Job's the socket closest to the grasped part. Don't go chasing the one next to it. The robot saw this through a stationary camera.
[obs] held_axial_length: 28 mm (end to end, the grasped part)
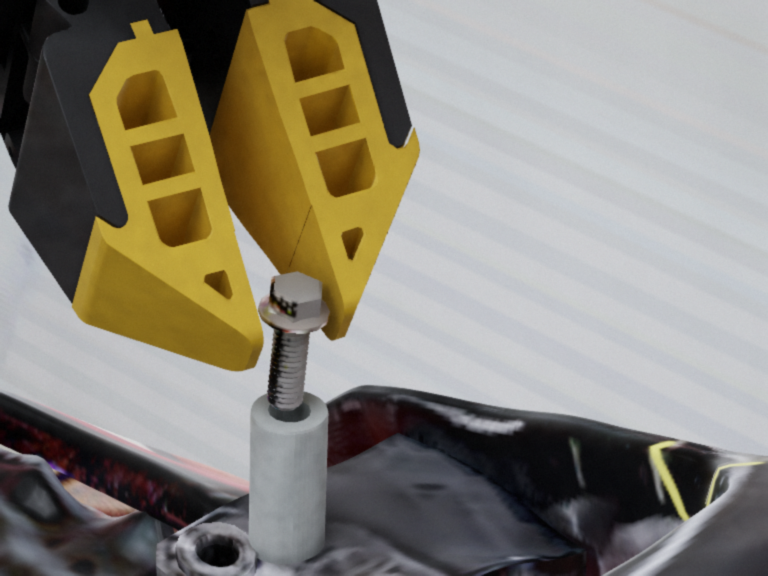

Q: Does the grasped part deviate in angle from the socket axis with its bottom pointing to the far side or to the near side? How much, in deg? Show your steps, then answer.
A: Bottom at x=284, y=402
20 mm back along its center line: x=291, y=317
If it were straight, that would be at x=286, y=315
The difference has a component of 1.7 px to the near side
At about 2.74 px/mm, that's 1.7 / 2.74 = 0.6 mm
Its upper end leans asin(0.6 / 20) = 2° that way, so its bottom points to the far side
=> Far side, 2°
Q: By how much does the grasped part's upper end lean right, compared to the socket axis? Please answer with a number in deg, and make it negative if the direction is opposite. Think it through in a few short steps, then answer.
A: Bottom at x=284, y=402
20 mm back along its center line: x=291, y=317
If it were straight, that would be at x=286, y=315
The difference has a component of 5.7 px right
At about 5.21 px/mm, that's 5.7 / 5.21 = 1.1 mm
Its upper end leans asin(1.1 / 20) = 3° that way, so its bottom points left
=> 3
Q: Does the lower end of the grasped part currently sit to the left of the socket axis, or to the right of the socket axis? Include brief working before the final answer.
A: Bottom at x=284, y=402, socket at x=289, y=410
Gap along the axis ≈ 2.0 mm
Pushed straight in, it lands at x=284, y=411
Its miss has a component of 5.2 px left
Scale that way ≈ 5.11 px/mm
Offset = 5.2 / 5.11 = 1.0 mm
=> Left
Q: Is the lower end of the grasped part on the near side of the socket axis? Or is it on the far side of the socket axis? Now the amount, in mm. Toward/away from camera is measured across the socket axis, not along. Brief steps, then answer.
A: Bottom at x=284, y=402, socket at x=289, y=410
Gap along the axis ≈ 2.0 mm
Pushed straight in, it lands at x=284, y=411
Its miss has a component of 1.0 px to the near side
Scale that way ≈ 2.82 px/mm
Offset = 1.0 / 2.82 = 0.4 mm
=> Near side, 0.4 mm
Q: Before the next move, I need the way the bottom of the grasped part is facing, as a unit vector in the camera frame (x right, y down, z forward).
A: [-0.09, 0.84, 0.54]
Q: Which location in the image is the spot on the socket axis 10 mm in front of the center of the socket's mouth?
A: x=290, y=367
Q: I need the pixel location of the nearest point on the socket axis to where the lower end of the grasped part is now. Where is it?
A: x=289, y=402
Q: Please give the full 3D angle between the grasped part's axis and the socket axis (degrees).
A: 4°
